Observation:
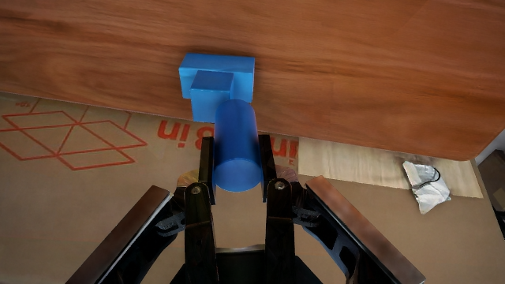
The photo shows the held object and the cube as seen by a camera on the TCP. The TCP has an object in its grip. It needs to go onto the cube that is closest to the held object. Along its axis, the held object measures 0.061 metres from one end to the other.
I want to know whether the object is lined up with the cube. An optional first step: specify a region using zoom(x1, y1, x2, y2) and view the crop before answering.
zoom(160, 40, 320, 200)
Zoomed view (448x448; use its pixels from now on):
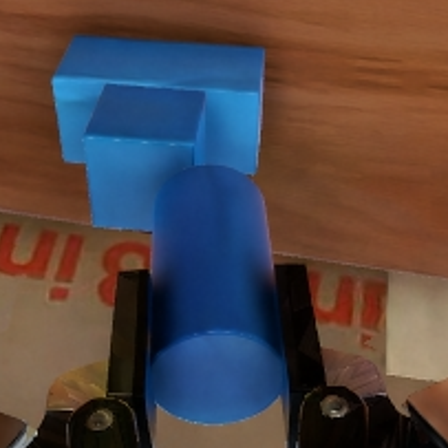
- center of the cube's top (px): (140,188)
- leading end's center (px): (209,210)
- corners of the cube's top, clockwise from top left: (81,135), (194,144), (194,236), (91,228)
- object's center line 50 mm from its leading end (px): (215,344)
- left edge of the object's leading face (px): (154,200)
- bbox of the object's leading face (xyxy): [153, 163, 265, 253]
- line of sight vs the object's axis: 36 deg
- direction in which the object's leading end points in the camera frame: [-0.07, -0.66, 0.75]
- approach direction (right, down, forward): [0.06, -0.67, 0.74]
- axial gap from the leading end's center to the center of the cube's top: 4.0 mm
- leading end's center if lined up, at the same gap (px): (137,197)
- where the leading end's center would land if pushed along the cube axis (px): (211,201)
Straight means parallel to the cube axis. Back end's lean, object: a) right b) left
a
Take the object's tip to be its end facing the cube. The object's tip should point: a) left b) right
b
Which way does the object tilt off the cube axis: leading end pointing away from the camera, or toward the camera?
away
